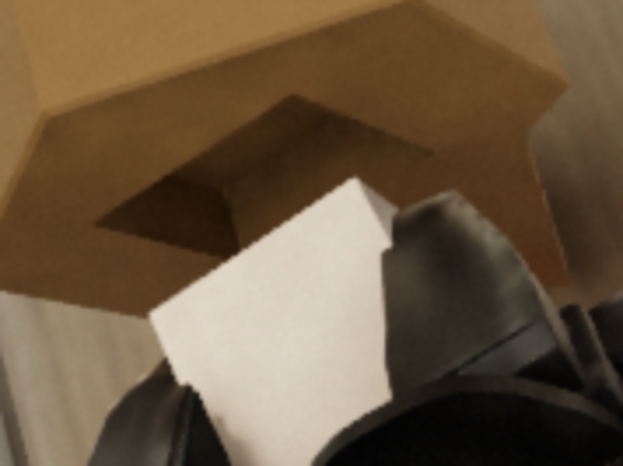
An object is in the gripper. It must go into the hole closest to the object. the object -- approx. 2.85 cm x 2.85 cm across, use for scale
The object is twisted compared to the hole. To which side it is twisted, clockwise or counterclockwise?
Clockwise

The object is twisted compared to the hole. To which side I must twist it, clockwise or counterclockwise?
Counterclockwise

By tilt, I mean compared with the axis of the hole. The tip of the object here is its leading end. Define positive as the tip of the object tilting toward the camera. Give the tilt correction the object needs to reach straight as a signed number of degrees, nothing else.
4

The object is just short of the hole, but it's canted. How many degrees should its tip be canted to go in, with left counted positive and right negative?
-8°

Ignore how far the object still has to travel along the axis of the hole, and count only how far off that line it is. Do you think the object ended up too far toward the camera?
Yes
